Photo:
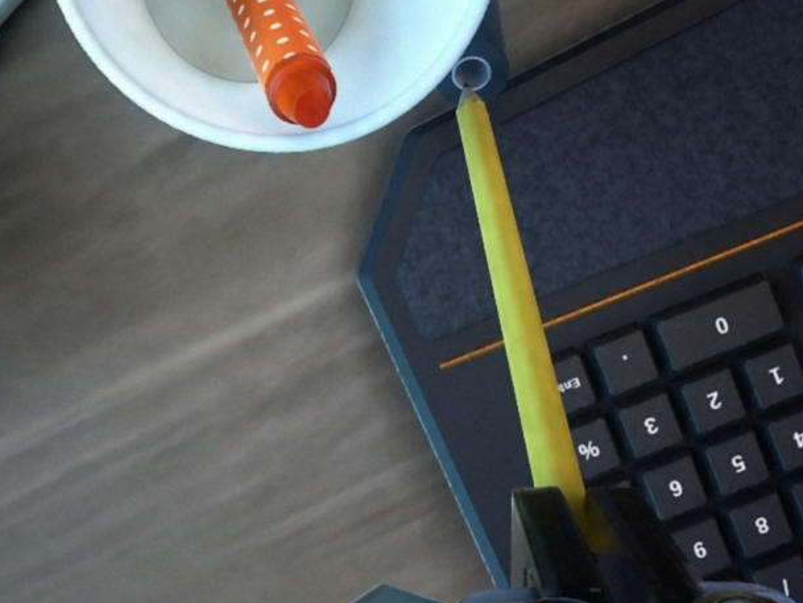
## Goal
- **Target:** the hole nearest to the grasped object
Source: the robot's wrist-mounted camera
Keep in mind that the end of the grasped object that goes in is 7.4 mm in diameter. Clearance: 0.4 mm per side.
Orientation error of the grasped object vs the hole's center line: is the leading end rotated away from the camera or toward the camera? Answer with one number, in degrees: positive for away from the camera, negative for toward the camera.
6
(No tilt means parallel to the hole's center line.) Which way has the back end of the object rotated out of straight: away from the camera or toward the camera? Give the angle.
Toward the camera, 6°
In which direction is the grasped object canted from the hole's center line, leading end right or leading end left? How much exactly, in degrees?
left, 3°
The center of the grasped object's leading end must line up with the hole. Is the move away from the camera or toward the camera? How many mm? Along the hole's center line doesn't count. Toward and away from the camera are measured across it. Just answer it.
toward, 1.9 mm
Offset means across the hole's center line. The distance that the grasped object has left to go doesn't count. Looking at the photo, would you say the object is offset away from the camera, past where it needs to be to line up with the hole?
Yes
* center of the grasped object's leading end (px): (465, 83)
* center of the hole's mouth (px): (471, 73)
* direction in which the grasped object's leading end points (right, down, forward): [0.01, -0.61, 0.80]
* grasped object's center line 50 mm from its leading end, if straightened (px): (478, 206)
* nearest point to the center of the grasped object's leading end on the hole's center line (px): (471, 75)
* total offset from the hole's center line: 2.6 mm
